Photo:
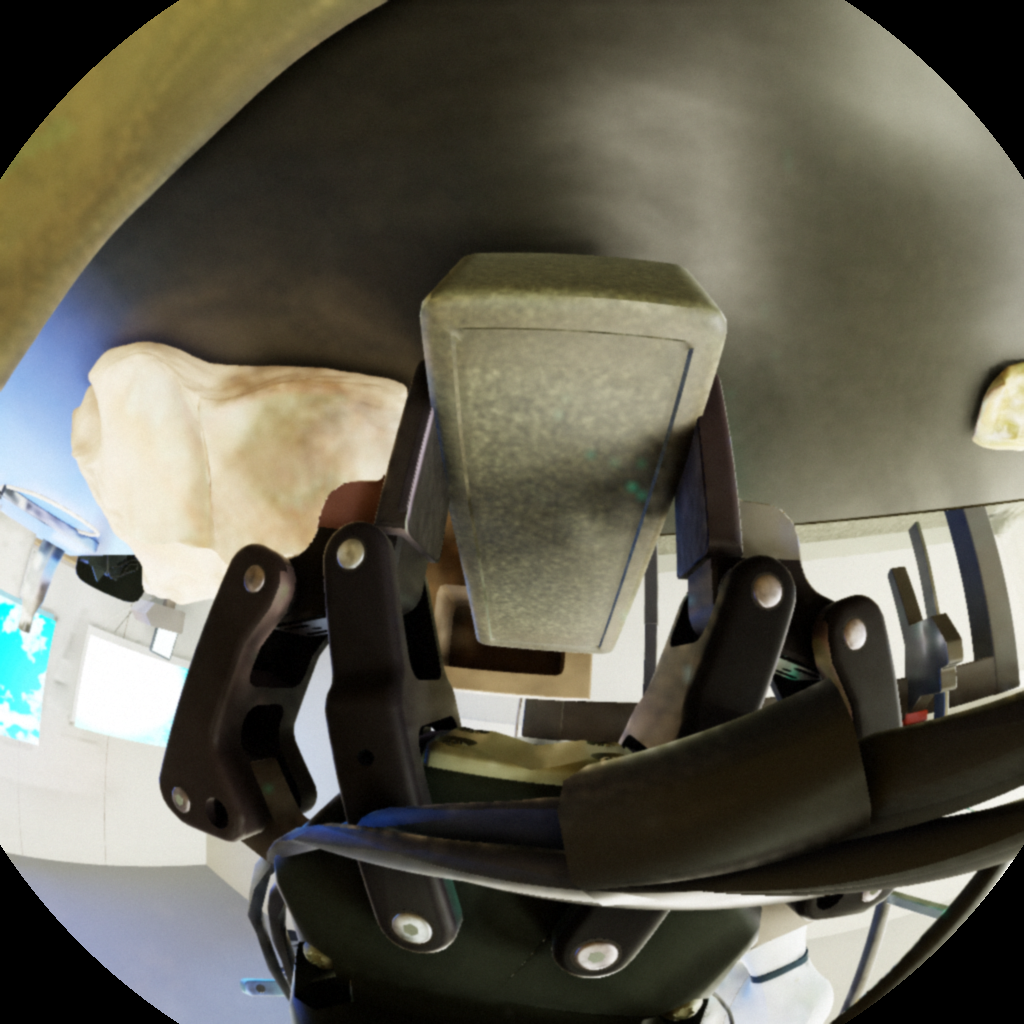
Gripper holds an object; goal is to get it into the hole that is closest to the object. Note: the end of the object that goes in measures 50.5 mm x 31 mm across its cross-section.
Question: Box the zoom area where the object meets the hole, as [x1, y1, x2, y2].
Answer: [260, 190, 860, 790]
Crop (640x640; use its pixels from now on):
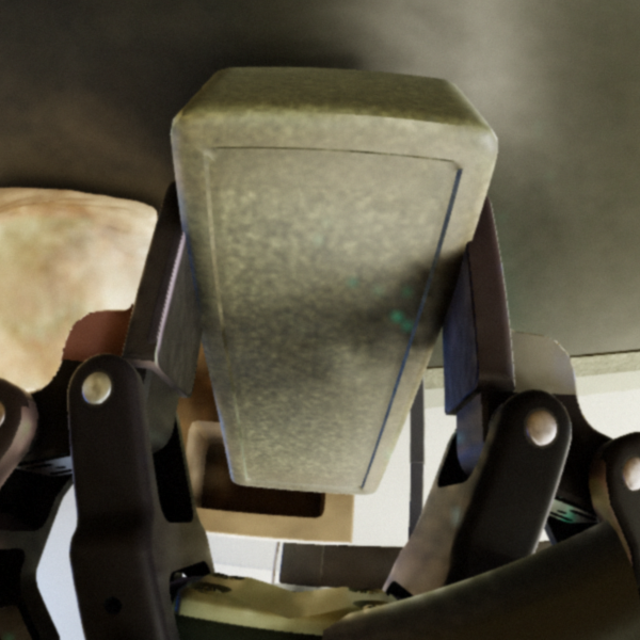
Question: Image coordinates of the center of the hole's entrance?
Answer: [254, 468]
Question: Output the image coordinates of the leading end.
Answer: [304, 454]
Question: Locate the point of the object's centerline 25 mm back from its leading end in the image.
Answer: [308, 416]
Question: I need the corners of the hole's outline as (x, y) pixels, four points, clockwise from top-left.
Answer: [190, 419], [329, 429], [324, 518], [178, 505]
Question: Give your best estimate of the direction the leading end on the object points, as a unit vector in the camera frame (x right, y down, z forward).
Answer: [0.02, 0.67, 0.74]
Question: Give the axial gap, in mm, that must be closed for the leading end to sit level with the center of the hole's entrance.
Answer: Unclear from nearly end-on: probably 0 to 13 mm. A look from the side would help.
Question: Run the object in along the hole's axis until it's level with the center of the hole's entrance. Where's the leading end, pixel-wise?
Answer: [304, 456]
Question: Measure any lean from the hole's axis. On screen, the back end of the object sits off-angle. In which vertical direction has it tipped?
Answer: Up
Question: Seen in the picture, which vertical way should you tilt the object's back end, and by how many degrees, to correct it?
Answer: Down, 15.7°
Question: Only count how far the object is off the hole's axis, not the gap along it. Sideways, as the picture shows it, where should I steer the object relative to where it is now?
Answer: Further left
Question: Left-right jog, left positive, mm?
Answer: 18.3 mm
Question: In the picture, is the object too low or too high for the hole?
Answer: It's too high in the picture.
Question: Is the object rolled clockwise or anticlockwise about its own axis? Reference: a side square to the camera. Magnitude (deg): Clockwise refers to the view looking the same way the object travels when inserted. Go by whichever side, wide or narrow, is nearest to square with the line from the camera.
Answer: anticlockwise, 0.9 degrees
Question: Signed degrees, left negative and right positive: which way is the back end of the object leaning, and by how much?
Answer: +2.2°
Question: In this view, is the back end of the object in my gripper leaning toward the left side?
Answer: No
